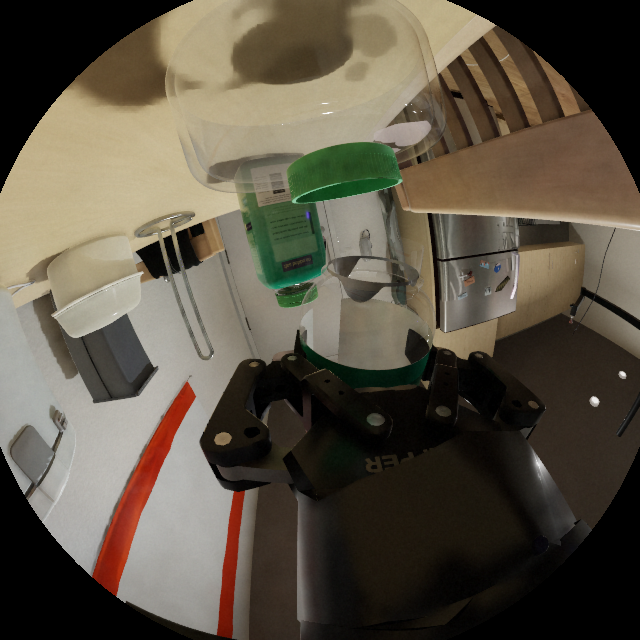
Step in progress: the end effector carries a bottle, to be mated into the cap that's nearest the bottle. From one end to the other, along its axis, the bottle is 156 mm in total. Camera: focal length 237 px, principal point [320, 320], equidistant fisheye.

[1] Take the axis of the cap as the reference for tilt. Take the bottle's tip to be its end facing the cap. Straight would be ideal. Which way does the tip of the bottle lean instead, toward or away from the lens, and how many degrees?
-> Toward the lens, 5.0°
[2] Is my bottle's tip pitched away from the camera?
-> No.
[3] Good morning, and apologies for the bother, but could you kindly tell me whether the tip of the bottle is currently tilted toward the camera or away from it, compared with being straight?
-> Toward
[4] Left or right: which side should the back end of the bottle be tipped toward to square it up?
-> Right
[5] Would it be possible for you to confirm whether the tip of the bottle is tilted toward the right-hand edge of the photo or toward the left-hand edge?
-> It is tilted toward the right-hand edge.
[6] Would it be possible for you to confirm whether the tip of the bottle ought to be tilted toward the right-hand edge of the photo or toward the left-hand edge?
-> It ought to be tilted toward the left-hand edge.
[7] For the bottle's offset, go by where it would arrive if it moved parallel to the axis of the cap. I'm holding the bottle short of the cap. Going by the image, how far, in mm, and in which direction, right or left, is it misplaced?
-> 10 mm, right
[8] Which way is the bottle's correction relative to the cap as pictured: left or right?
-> Left
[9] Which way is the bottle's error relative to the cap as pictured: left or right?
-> Right
